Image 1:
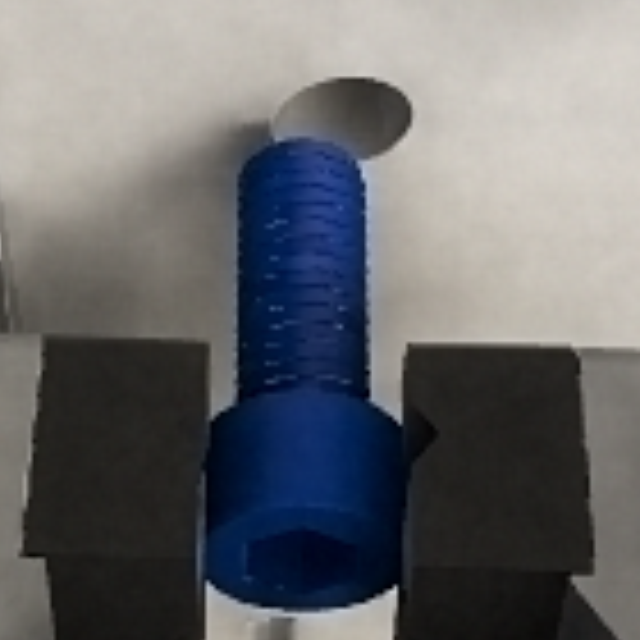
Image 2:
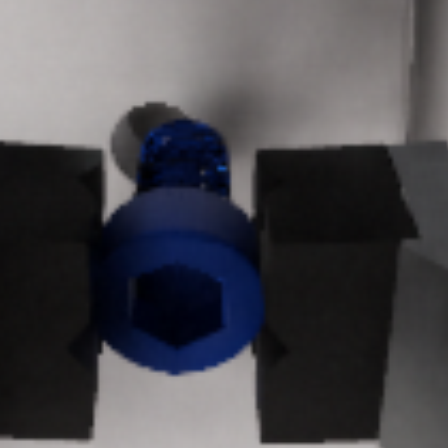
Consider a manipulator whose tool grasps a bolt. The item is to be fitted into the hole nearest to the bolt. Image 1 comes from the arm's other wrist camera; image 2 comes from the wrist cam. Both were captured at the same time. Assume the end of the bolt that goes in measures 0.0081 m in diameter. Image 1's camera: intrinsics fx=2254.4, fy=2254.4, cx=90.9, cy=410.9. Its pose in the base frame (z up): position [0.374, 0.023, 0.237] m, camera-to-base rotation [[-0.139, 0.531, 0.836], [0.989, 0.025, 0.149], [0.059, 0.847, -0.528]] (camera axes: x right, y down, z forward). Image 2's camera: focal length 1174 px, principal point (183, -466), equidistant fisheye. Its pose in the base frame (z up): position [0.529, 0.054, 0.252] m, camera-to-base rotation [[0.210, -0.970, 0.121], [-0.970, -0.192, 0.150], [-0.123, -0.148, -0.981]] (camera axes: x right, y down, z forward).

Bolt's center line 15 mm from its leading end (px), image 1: (302, 372)
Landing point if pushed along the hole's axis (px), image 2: (189, 142)

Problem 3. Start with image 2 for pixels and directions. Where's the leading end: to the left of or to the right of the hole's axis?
Right

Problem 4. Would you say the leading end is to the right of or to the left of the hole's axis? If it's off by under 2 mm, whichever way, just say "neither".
Right
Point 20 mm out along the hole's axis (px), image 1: (380, 383)
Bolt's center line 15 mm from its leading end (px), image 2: (181, 226)
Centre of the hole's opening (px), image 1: (341, 124)
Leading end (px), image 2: (184, 156)
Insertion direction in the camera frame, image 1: [-0.06, -0.85, 0.53]
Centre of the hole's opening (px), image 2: (157, 147)

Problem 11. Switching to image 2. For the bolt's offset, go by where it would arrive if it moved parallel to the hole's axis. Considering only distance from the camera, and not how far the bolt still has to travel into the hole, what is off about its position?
It is too close to the camera

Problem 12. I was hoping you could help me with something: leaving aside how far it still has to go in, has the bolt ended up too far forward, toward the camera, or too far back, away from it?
forward
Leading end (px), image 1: (301, 179)
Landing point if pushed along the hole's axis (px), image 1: (295, 135)
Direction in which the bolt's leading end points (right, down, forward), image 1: [0.05, -0.84, 0.54]

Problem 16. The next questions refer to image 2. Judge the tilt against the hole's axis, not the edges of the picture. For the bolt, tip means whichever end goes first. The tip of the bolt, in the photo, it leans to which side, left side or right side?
left

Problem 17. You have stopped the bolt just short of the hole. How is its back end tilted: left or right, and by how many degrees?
Right, 6.1°
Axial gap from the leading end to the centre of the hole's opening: 3.6 mm
